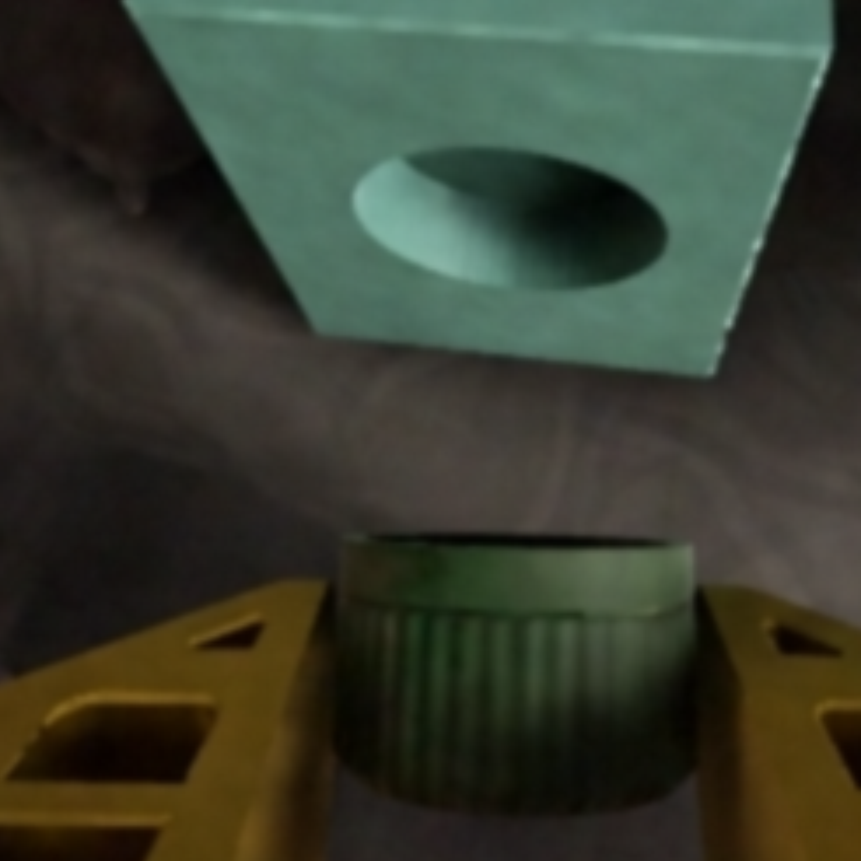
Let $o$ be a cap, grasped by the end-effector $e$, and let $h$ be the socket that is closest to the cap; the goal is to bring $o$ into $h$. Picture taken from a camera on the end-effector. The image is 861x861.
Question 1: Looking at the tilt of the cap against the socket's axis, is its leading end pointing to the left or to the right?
left
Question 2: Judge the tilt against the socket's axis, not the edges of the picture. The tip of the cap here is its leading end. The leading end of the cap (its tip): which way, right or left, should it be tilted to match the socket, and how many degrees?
Right, 7°
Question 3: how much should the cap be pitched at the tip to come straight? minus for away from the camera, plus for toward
-12°
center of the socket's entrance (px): [508, 227]
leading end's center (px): [515, 539]
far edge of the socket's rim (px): [503, 287]
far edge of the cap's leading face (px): [508, 533]
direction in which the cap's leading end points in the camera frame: [0.02, -0.96, 0.29]
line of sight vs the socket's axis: 64°
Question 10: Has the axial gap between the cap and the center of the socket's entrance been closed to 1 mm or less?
no
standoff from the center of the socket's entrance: 28.6 mm
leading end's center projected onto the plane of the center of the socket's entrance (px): [551, 231]
